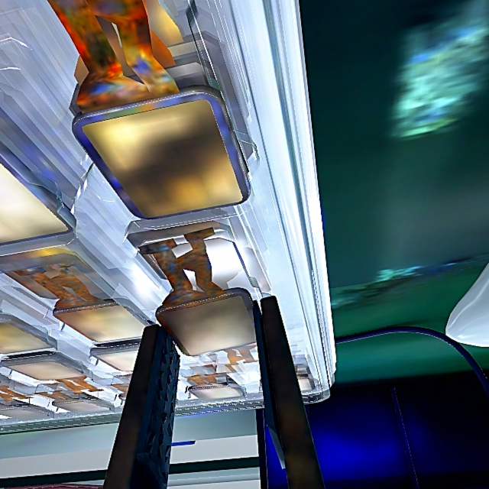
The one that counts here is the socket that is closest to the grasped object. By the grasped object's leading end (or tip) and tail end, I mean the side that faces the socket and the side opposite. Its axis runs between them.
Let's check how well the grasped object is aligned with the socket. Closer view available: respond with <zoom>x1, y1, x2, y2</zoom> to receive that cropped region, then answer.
<zoom>130, 150, 390, 410</zoom>
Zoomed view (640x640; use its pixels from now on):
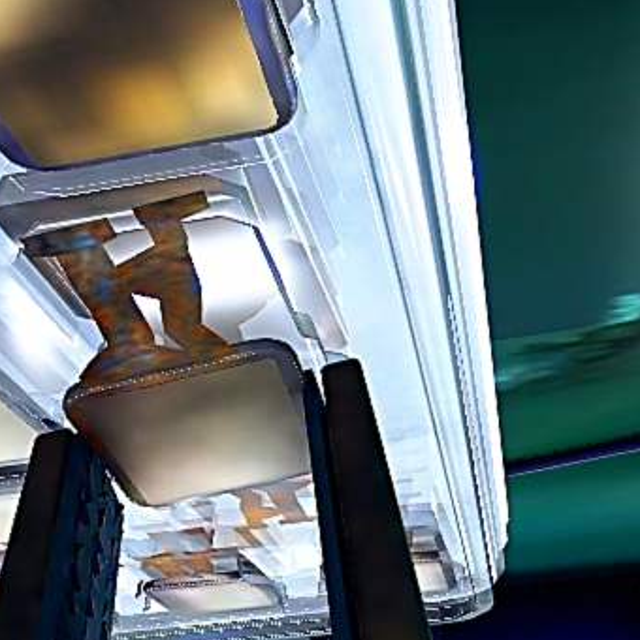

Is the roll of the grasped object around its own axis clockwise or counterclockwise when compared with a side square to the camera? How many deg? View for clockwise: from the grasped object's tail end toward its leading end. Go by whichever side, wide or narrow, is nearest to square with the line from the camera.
13° counterclockwise

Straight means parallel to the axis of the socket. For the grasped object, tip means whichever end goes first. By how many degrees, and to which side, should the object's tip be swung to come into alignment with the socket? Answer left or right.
4 degrees, right

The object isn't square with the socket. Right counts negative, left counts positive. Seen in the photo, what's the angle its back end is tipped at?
-4°

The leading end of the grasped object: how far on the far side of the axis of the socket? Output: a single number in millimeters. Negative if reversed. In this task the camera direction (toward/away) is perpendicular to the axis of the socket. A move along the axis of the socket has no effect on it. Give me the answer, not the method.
4.9

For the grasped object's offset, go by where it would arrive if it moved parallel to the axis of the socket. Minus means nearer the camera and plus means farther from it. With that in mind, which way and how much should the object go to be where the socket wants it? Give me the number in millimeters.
-4.9 mm

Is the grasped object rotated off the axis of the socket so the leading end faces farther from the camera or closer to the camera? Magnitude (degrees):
9° farther

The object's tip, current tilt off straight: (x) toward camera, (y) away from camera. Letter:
y
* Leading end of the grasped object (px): (205, 423)
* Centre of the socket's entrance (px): (204, 359)
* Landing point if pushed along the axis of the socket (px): (204, 372)
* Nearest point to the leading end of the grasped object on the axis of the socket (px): (204, 411)
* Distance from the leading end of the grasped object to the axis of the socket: 4.9 mm
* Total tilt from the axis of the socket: 10°
